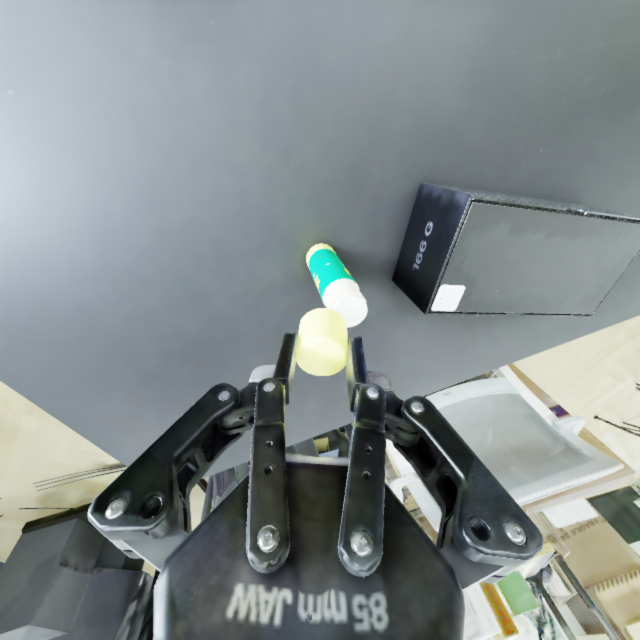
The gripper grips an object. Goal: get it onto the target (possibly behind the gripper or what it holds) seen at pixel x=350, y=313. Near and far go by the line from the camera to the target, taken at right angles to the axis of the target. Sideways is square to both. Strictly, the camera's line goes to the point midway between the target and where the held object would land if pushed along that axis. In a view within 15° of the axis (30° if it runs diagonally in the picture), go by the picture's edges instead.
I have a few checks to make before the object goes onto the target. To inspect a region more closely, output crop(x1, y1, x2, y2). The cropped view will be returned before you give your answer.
crop(240, 240, 420, 420)
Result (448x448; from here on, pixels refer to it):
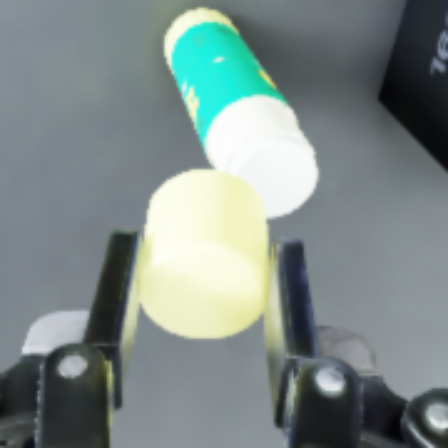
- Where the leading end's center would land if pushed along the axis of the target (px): (199, 196)
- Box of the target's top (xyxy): [231, 142, 318, 218]
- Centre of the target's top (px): (275, 181)
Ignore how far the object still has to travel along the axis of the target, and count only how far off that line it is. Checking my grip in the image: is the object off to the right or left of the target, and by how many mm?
Left, 20.7 mm
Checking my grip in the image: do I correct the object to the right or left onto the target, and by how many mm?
Right, 20.7 mm
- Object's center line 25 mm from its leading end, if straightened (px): (228, 277)
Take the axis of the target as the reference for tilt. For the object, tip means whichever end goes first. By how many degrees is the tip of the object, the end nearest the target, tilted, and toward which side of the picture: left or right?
14° to the right
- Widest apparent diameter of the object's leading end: 117 px
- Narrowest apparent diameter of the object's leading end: 92 px
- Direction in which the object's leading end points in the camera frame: [0.04, -0.60, 0.80]
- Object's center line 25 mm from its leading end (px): (203, 283)
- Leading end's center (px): (207, 217)
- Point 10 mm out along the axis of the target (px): (285, 200)
